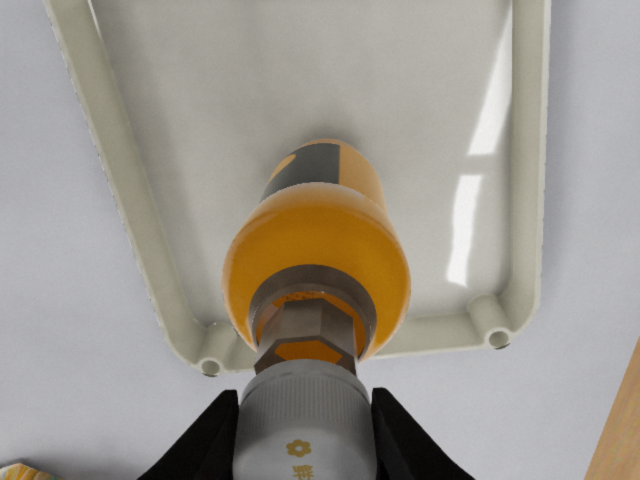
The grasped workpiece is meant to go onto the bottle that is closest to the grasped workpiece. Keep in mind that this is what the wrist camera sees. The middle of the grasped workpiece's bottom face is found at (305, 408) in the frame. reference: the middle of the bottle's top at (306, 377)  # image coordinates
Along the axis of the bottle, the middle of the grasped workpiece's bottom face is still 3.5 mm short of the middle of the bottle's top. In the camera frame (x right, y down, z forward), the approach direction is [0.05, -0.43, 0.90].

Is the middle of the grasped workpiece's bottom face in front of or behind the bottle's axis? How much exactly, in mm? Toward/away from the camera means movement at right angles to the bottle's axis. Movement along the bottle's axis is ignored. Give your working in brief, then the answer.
Leading end at (305, 408), bottle at (306, 377)
Gap along the axis ≈ 3.5 mm
Pushed straight on, it lands at (306, 397)
Its miss has a component of 19.7 px away from the viewer
Scale that way ≈ 3.17 px/mm
Offset = 19.7 / 3.17 = 6.2 mm
Final answer: 6.2 mm behind
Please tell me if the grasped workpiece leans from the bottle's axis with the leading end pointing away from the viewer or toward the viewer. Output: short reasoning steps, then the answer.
Leading end at (305, 408)
10 mm back along its center line: (305, 443)
If it were straight, that would be at (301, 441)
The difference has a component of 1.2 px away from the viewer
At about 3.27 px/mm, that's 1.2 / 3.27 = 0.4 mm
Its tail end leans asin(0.4 / 10) = 2° that way, so its leading end points toward the viewer
Final answer: Toward
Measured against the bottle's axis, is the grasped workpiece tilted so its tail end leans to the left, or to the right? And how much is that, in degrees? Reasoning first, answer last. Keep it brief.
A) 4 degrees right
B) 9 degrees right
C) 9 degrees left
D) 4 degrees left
Leading end at (305, 408)
10 mm back along its center line: (305, 443)
If it were straight, that would be at (301, 441)
The difference has a component of 3.3 px to the right
At about 4.52 px/mm, that's 3.3 / 4.52 = 0.7 mm
Its tail end leans asin(0.7 / 10) = 4° that way, so its leading end points to the left
Final answer: A
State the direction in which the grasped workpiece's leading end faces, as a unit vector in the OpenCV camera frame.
[-0.02, -0.47, 0.88]
